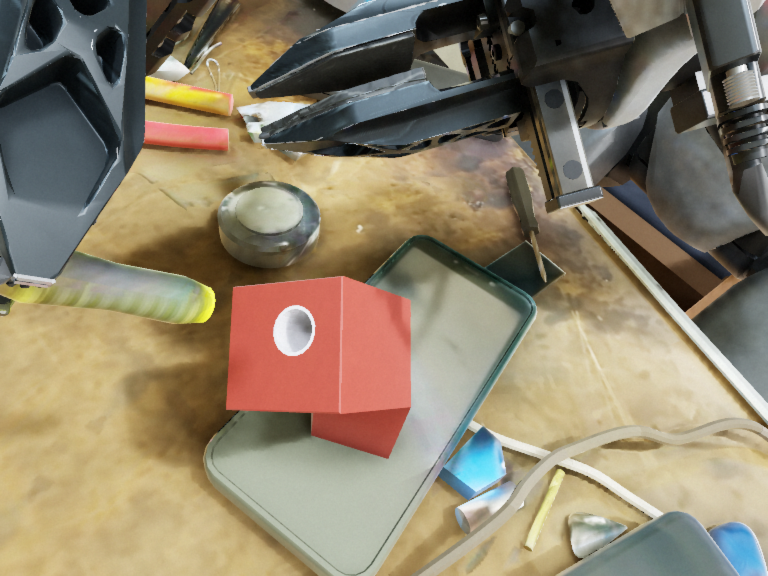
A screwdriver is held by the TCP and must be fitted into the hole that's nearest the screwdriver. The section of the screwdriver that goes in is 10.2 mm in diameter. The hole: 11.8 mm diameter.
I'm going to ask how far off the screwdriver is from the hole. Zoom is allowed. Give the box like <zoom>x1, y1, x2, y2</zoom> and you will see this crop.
<zoom>0, 90, 430, 520</zoom>
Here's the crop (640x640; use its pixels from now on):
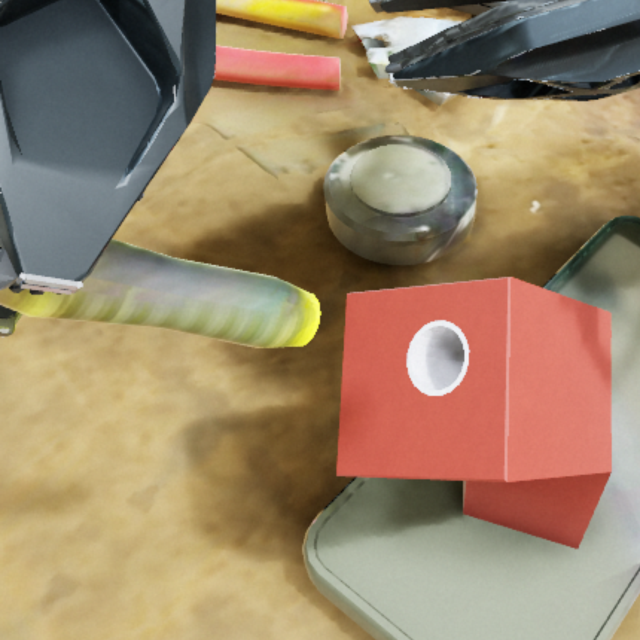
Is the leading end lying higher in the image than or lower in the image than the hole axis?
higher
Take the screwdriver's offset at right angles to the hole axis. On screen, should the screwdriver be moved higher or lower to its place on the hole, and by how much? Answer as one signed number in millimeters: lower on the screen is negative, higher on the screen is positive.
-2.6 mm
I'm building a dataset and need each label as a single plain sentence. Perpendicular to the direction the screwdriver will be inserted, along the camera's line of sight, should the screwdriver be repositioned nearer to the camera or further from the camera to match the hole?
It should be repositioned nearer to the camera.
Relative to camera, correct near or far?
Near
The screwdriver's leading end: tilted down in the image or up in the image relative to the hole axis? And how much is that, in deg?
1° down
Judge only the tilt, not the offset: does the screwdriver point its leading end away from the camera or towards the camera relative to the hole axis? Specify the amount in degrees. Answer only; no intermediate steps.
11° towards
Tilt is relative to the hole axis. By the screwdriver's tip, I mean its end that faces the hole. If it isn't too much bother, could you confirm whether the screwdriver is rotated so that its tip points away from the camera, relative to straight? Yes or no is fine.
No
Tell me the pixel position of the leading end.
[303, 319]
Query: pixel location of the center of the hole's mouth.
[437, 357]
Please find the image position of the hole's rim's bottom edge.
[431, 390]
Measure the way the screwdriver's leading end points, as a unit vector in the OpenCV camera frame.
[0.60, 0.19, 0.78]
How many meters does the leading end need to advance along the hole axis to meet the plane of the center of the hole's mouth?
0.0315 m
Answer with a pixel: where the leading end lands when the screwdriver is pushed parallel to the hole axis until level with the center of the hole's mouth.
[431, 342]
